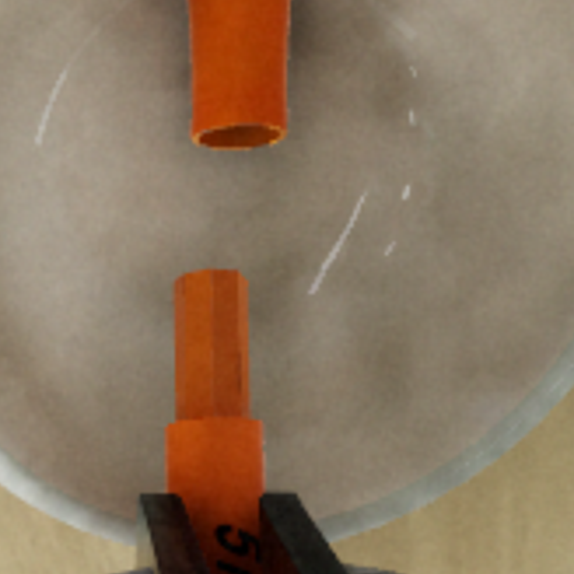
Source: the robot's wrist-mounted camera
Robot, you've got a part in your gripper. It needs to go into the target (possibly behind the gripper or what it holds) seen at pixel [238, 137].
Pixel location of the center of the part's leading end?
(209, 280)

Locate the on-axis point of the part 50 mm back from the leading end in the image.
(216, 551)

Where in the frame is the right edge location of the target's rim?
(280, 135)

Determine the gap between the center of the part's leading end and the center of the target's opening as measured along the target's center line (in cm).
2.57 cm

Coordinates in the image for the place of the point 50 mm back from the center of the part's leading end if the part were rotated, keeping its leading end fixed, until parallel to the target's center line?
(210, 548)

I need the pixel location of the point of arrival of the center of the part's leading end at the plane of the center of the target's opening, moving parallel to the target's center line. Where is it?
(209, 135)

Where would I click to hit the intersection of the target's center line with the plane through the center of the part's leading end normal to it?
(238, 281)

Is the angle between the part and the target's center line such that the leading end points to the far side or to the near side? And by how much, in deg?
far side, 11 degrees

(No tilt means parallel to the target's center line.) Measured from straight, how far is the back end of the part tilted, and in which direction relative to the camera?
11°, toward the camera

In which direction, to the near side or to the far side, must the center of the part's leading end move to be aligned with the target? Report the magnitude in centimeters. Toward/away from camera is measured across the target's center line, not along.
Hard to tell from this view: probably between 0.50 cm to the near side and 0.60 cm to the far side. I'd look again from closer, or from another side.

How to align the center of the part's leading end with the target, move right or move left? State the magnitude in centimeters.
right, 0.53 cm

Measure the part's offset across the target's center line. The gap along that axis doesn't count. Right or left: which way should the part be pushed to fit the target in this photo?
It should be pushed to the right.

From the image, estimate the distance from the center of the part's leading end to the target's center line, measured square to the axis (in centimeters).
0.58 cm

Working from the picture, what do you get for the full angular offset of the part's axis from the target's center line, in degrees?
11 degrees
